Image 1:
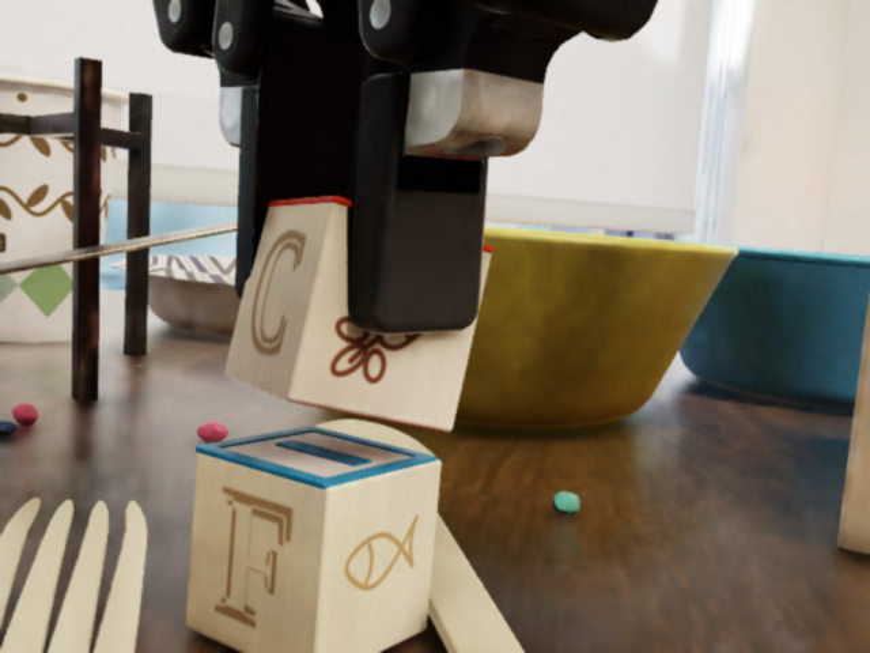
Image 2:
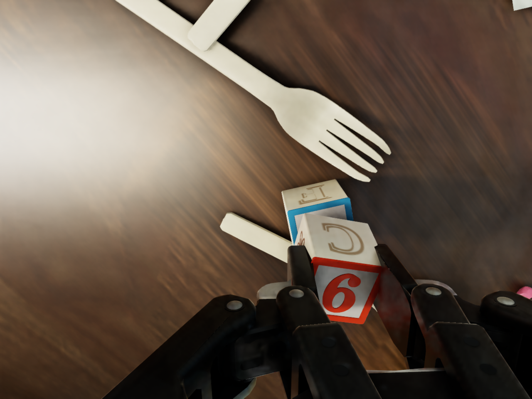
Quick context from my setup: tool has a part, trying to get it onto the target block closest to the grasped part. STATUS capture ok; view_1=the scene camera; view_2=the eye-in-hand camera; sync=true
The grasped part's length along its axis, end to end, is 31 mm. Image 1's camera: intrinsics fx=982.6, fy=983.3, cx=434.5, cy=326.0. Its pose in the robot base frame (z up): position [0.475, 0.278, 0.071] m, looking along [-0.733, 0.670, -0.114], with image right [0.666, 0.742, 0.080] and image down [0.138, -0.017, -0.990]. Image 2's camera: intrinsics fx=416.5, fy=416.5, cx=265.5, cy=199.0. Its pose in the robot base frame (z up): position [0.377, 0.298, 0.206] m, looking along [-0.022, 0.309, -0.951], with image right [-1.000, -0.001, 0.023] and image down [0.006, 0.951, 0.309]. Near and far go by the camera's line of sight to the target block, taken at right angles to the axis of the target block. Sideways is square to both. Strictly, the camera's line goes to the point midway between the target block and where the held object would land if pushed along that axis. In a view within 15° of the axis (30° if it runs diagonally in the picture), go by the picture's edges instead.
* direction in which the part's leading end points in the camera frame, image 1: [-0.23, 0.97, -0.03]
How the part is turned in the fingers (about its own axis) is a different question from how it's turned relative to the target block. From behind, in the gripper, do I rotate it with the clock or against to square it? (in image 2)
against
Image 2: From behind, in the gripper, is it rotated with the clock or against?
with
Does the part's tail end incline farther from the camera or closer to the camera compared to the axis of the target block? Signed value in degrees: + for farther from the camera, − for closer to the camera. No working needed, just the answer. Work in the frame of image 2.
11
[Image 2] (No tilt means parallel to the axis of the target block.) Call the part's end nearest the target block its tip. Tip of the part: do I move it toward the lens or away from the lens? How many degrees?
Away from the lens, 11°
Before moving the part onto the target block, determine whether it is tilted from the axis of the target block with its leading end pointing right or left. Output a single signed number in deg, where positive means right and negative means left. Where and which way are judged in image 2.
5
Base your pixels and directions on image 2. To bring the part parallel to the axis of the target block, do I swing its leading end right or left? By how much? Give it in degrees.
left, 5 degrees
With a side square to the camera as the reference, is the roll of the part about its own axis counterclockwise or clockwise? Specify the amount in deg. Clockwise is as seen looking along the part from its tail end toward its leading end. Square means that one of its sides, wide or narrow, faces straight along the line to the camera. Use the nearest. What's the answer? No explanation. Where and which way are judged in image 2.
clockwise, 27 degrees
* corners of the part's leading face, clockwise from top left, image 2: (303, 212), (368, 222), (347, 275), (287, 266)
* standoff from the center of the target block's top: 7.6 mm
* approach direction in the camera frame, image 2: [-0.02, -0.31, 0.95]
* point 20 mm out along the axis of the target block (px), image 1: (328, 329)
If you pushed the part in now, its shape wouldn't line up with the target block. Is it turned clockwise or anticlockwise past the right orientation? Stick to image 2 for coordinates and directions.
It's turned clockwise past it.
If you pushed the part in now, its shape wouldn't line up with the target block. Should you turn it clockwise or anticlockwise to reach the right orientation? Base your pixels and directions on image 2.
Turn it anticlockwise.
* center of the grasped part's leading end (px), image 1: (334, 403)
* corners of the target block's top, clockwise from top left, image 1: (192, 445), (312, 422), (443, 455), (331, 486)
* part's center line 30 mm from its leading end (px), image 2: (338, 292)
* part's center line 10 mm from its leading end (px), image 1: (348, 344)
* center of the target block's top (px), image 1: (320, 450)
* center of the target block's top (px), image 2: (323, 233)
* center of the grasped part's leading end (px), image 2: (326, 245)
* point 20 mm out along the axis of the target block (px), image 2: (330, 251)
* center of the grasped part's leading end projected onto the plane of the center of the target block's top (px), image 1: (331, 448)
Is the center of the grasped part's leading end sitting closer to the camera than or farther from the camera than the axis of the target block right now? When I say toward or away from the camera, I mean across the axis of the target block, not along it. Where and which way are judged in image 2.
farther
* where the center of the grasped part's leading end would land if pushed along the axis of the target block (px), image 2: (324, 238)
